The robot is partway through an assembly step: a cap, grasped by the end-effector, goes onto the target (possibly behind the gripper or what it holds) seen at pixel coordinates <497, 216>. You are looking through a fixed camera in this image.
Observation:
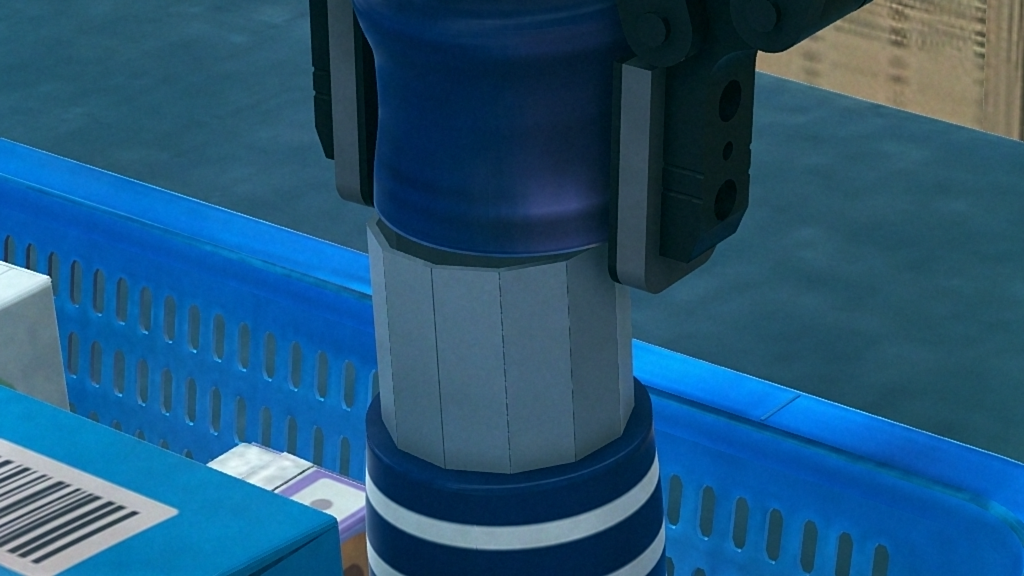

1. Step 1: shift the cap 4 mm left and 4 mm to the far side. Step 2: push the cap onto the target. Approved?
No. That move goes the wrong way. Move the cap 4 mm left and 4 mm to the near side. Then push it straight on.

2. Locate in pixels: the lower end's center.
(522,192)

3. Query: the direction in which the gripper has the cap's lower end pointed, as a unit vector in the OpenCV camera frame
[0.04, 0.90, 0.44]

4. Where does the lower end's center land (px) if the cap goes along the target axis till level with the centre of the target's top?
(523,204)
